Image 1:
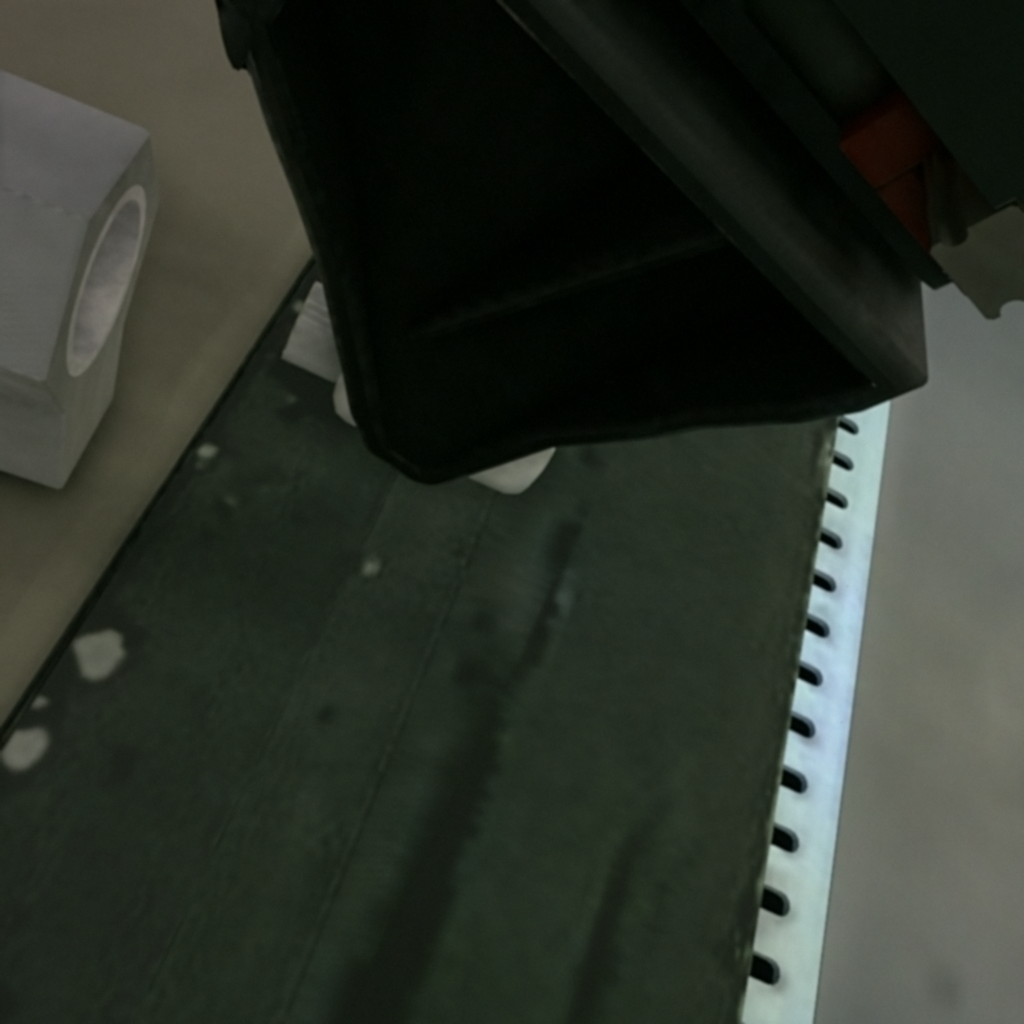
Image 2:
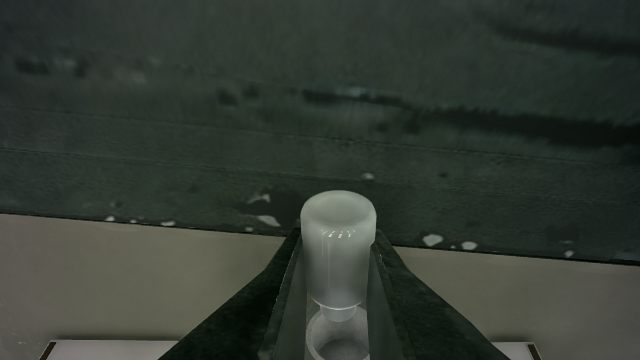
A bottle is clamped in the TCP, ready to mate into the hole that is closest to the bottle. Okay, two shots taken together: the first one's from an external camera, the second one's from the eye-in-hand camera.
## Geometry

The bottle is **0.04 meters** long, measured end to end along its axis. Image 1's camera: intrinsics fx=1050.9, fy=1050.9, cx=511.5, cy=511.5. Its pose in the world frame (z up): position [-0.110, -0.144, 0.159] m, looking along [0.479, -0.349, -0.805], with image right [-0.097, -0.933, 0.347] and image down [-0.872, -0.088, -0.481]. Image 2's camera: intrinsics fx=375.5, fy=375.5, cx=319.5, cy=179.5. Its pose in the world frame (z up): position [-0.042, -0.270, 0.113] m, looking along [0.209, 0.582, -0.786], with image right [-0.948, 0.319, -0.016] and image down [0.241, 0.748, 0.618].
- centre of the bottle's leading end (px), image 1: (298, 319)
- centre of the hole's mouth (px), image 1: (107, 281)
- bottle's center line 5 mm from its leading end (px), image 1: (331, 335)
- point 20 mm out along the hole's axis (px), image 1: (247, 334)
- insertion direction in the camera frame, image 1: [-0.92, -0.33, -0.20]
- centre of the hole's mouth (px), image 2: (342, 334)
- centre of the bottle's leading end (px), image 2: (338, 306)
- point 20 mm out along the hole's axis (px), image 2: (342, 304)
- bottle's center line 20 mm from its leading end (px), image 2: (338, 261)
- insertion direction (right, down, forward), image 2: [0.04, 0.79, 0.62]
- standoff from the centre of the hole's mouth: 26 mm
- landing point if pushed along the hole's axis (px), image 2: (338, 347)
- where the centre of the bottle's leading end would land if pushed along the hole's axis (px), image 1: (114, 249)
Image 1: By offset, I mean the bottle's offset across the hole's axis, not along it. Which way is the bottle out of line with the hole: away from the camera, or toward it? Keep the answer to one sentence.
It is out of line toward the camera.
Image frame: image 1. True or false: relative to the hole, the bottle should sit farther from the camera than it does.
True
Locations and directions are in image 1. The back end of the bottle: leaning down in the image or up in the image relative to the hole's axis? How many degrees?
down, 5°
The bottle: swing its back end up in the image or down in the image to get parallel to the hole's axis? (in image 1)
up
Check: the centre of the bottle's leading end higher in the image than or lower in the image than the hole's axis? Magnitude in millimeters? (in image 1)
higher, 5 mm
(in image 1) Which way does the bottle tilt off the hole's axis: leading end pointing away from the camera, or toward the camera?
toward
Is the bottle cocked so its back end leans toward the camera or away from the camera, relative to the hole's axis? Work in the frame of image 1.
away
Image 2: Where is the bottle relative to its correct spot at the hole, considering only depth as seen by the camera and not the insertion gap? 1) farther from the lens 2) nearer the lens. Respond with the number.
2
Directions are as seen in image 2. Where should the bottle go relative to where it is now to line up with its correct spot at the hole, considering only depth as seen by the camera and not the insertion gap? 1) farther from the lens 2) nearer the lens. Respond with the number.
1
